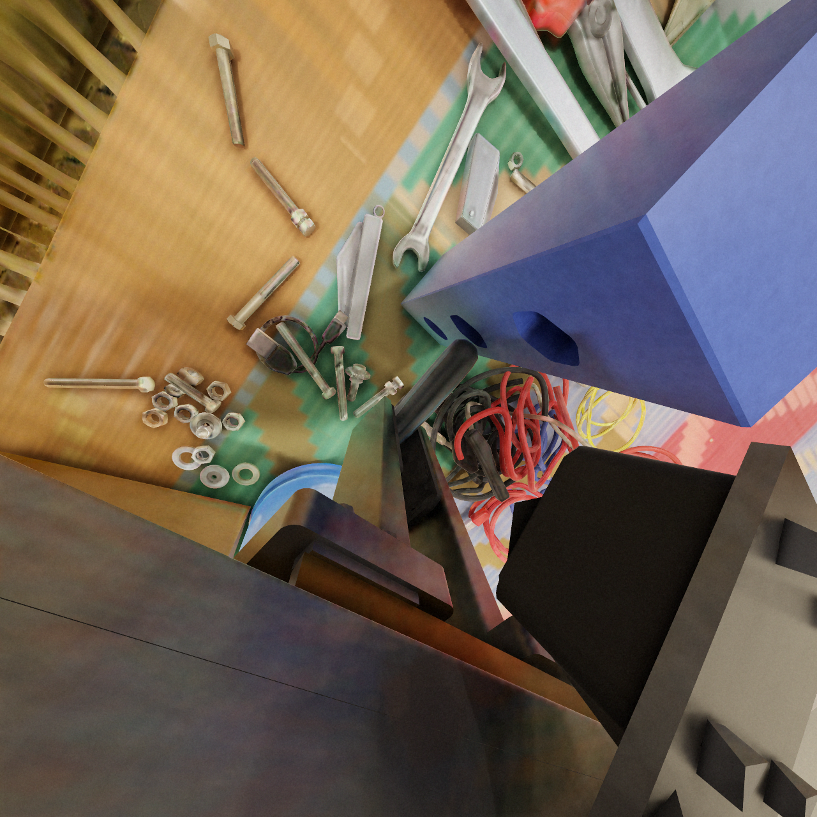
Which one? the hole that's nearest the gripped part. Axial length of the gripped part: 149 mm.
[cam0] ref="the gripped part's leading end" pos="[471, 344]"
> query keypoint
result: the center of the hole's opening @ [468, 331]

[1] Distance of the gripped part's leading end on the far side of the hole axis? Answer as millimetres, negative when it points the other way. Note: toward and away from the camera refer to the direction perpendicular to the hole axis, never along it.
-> 4
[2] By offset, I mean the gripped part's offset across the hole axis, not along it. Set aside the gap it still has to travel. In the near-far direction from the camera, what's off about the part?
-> It's too far from the camera.
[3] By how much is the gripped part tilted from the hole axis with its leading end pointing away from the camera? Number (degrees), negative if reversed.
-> 2
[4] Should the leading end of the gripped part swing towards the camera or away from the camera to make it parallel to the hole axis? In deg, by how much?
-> towards, 2 degrees
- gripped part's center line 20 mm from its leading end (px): [441, 378]
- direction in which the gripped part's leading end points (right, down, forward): [0.65, -0.76, -0.06]
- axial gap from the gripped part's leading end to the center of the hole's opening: 2 mm
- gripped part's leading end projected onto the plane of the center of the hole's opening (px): [474, 340]
